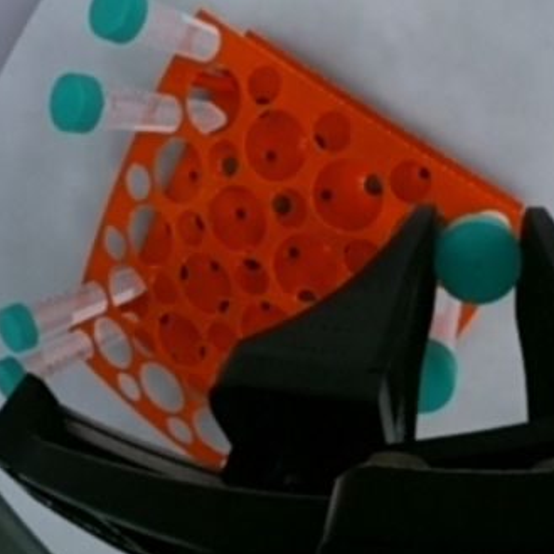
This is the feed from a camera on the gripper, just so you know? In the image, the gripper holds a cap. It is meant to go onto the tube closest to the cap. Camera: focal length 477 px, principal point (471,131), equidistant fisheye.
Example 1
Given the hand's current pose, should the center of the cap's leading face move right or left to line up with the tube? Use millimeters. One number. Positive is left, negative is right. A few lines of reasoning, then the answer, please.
Leading end at (478,254), tube at (492,278)
Gap along the axis ≈ 0.3 mm
Pushed straight on, it lands at (478,254)
Its miss has a component of 13.5 px left
Scale that way ≈ 3.96 px/mm
Offset = 13.5 / 3.96 = 3.4 mm
So: -3.4

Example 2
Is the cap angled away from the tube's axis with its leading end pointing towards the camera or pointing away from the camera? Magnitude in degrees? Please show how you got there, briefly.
If it were straight, the cap would be seen about 14° from end-on
It's seen about 12° from end-on
Its back end leans 14 - 12 = 2° towards the camera, so its leading end points away from the camera
So: 2° away

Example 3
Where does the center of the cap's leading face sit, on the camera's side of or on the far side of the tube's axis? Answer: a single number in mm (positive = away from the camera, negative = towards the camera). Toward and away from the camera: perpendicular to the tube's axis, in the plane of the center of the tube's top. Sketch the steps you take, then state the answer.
Leading end at (478,254), tube at (492,278)
Gap along the axis ≈ 0.3 mm
Pushed straight on, it lands at (478,254)
Its miss has a component of 24.2 px towards the camera
Scale that way ≈ 3.77 px/mm
Offset = 24.2 / 3.77 = 6.4 mm
So: -6.4
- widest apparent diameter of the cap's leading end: 85 px
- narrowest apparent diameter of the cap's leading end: 81 px
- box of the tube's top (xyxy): [459, 246, 525, 309]
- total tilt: 1°
